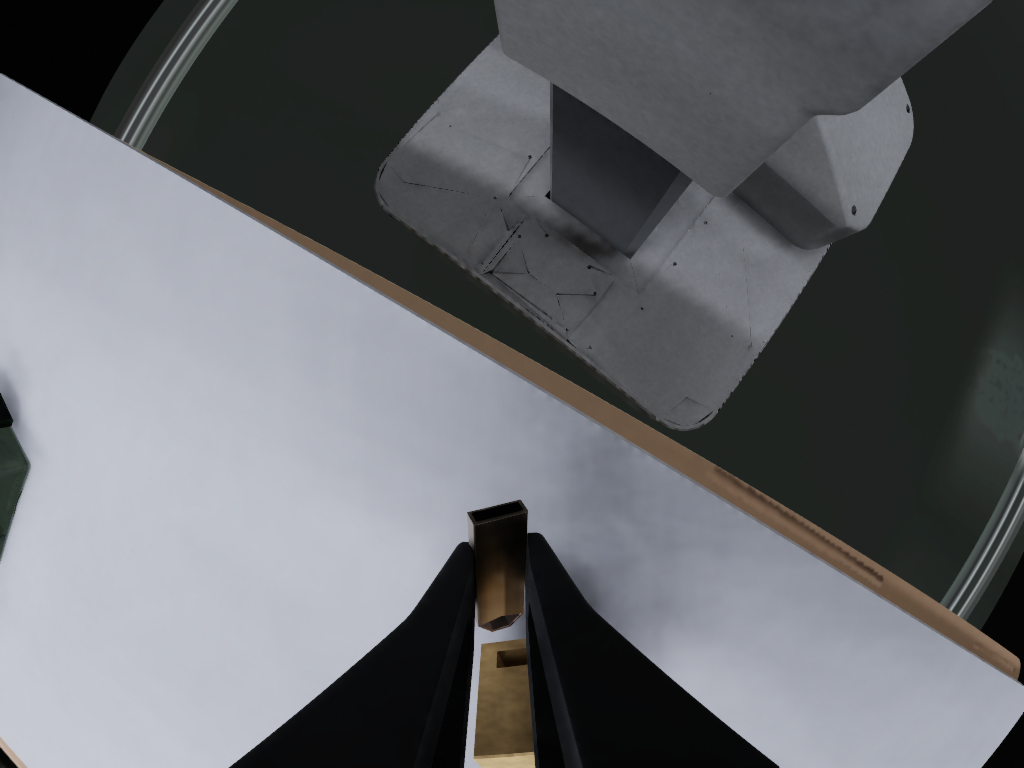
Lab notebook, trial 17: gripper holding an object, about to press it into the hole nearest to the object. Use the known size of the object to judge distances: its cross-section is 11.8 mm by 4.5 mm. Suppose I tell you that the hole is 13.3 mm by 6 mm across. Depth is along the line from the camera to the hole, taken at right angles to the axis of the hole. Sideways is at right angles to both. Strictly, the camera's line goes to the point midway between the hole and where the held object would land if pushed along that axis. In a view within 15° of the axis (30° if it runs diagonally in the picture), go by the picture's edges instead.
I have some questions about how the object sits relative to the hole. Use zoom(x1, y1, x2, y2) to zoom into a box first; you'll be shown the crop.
zoom(310, 450, 590, 730)
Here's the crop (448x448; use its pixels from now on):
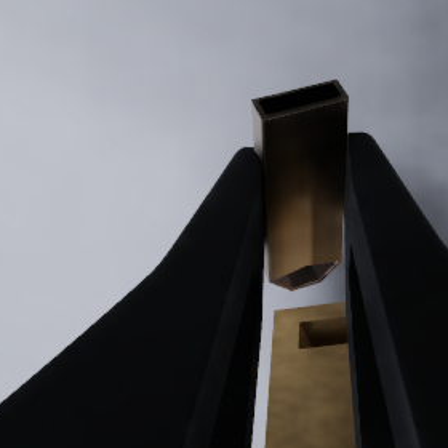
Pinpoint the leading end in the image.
(301, 277)
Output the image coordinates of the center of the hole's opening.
(334, 331)
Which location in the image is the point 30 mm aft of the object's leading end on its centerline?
(300, 140)
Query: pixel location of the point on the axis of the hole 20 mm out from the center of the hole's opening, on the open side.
(304, 267)
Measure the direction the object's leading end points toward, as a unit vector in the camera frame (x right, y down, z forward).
[-0.01, 0.90, 0.44]
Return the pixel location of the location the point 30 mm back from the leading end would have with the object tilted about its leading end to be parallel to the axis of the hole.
(239, 146)
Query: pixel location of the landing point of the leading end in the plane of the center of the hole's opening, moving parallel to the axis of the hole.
(336, 347)
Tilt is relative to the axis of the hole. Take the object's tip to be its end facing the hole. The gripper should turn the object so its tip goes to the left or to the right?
So the tip goes to the right.
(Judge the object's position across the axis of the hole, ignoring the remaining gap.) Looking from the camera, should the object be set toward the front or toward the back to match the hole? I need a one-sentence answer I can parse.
It should be set toward the back.
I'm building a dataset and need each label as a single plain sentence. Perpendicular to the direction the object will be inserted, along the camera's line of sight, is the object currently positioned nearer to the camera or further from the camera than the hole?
It is positioned nearer to the camera.
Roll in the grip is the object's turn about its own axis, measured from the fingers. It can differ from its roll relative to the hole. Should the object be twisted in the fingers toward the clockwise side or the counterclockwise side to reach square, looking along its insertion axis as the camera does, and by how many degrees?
the clockwise side, 22 degrees
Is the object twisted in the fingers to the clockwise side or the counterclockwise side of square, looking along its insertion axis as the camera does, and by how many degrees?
the counterclockwise side, 22 degrees
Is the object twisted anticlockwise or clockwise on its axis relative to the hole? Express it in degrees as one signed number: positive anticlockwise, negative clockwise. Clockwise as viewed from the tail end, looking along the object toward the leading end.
23
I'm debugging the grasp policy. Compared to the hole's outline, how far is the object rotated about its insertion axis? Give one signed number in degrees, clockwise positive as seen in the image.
-23°
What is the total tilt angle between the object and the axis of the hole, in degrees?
16 degrees
